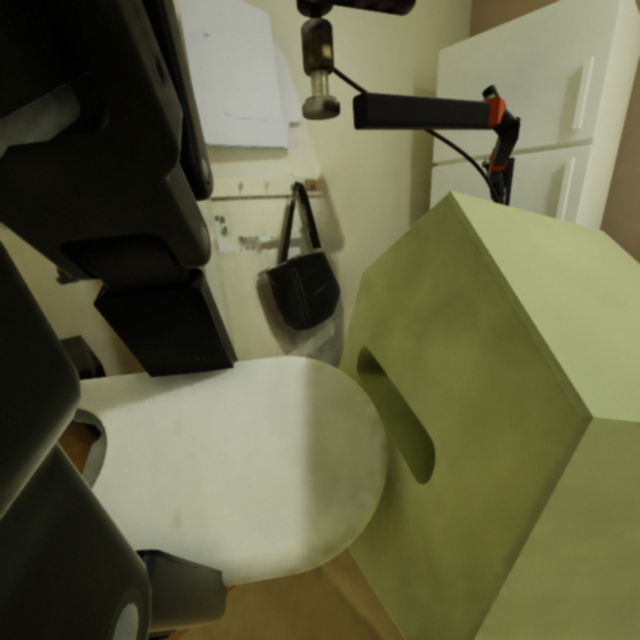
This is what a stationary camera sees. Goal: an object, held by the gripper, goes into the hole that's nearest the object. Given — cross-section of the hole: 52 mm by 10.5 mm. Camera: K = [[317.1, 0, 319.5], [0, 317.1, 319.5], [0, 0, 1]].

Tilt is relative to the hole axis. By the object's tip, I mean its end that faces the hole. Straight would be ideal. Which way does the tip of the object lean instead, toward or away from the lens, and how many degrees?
Toward the lens, 10°

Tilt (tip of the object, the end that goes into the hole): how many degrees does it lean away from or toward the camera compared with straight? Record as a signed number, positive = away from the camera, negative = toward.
-10°

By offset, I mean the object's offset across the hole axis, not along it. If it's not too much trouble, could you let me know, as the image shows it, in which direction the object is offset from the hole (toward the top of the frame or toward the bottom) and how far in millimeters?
Toward the bottom of the frame, 8.2 mm

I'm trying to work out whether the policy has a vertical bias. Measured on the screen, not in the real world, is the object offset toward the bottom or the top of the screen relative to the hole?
Bottom

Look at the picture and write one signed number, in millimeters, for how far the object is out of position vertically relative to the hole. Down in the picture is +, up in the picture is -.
+8.2 mm

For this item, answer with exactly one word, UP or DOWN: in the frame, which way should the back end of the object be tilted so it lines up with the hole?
UP
